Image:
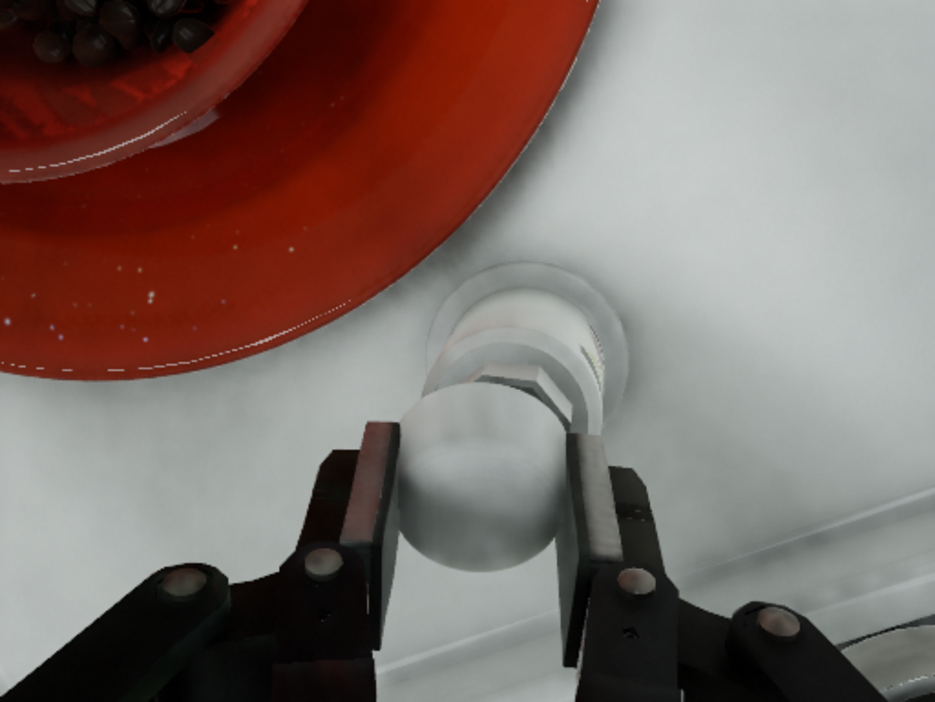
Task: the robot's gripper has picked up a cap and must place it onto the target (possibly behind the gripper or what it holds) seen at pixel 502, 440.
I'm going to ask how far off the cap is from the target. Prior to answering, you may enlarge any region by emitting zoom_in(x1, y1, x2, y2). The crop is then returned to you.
zoom_in(310, 310, 610, 610)
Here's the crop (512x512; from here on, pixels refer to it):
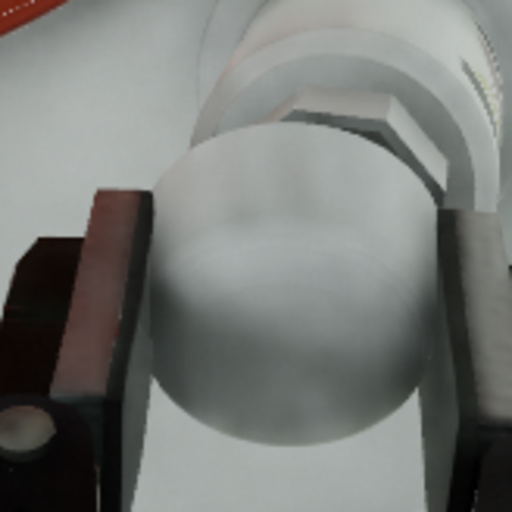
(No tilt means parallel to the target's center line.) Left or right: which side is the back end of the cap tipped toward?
Right
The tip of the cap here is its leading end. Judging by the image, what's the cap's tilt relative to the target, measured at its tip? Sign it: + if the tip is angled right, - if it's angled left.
-10°
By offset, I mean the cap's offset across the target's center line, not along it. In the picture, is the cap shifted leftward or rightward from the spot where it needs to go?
It's shifted leftward.
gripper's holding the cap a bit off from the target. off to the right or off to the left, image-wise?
to the left
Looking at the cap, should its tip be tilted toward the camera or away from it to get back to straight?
away
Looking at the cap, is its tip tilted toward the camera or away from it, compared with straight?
toward
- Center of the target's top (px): [328, 221]
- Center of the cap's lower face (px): [290, 245]
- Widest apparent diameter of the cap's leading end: 304 px
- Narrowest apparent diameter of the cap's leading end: 234 px
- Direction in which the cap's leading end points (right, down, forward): [0.04, -0.56, 0.83]
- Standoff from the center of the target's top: 10 mm
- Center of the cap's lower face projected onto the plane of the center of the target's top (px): [300, 218]
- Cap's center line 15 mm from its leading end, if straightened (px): [274, 294]
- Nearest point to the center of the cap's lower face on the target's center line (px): [320, 249]
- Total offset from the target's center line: 3 mm
